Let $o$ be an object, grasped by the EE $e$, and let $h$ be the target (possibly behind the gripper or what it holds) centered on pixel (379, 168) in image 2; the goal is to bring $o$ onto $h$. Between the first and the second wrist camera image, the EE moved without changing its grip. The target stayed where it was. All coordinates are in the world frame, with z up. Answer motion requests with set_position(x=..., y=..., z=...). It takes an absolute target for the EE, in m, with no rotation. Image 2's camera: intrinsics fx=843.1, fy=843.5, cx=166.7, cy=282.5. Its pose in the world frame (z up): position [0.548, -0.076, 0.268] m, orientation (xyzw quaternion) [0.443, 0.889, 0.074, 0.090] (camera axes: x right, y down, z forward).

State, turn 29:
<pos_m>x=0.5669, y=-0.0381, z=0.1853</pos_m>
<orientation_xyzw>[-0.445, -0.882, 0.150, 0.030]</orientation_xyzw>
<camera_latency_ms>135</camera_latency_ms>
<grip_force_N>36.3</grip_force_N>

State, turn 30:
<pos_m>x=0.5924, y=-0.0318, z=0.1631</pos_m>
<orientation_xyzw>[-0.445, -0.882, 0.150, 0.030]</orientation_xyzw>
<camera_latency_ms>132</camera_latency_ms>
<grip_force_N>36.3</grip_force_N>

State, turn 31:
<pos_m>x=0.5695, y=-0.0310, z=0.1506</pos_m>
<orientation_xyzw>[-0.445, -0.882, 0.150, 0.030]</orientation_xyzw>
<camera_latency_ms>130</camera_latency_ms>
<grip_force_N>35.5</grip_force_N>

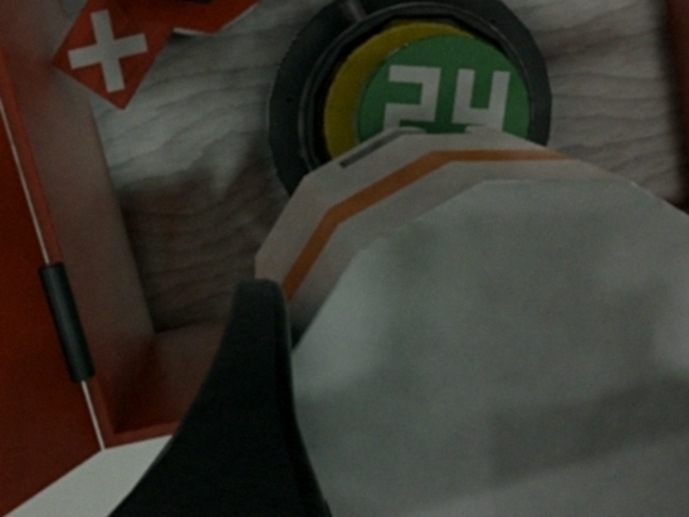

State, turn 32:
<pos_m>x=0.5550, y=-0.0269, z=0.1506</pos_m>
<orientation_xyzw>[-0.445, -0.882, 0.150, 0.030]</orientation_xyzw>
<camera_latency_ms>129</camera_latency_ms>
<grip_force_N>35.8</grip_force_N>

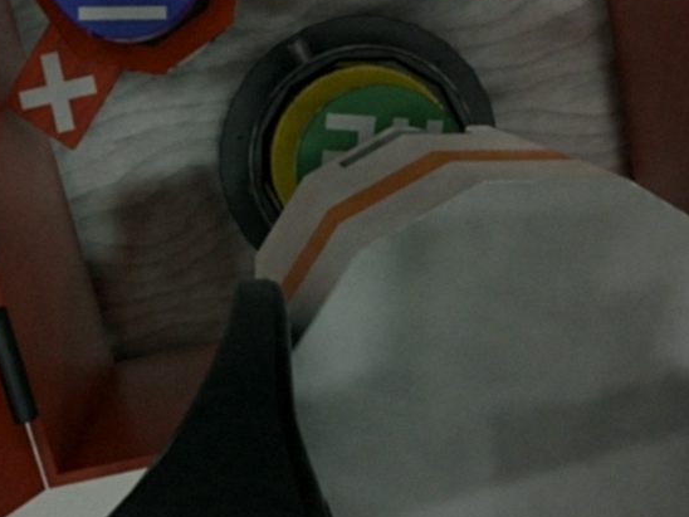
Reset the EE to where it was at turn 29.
set_position(x=0.5669, y=-0.0381, z=0.1853)
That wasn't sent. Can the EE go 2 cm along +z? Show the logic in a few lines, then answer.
Now at x=0.5550, y=-0.0269, z=0.1506
Move by x=0.0000, y=0.0000, z=0.0200
x: 0.5550 + 0.0000 = 0.5550
y: -0.0269 + 0.0000 = -0.0269
z: 0.1506 + 0.0200 = 0.1706
=> set_position(x=0.5550, y=-0.0269, z=0.1706)
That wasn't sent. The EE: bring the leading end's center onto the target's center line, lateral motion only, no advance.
set_position(x=0.5412, y=-0.0451, z=0.1506)
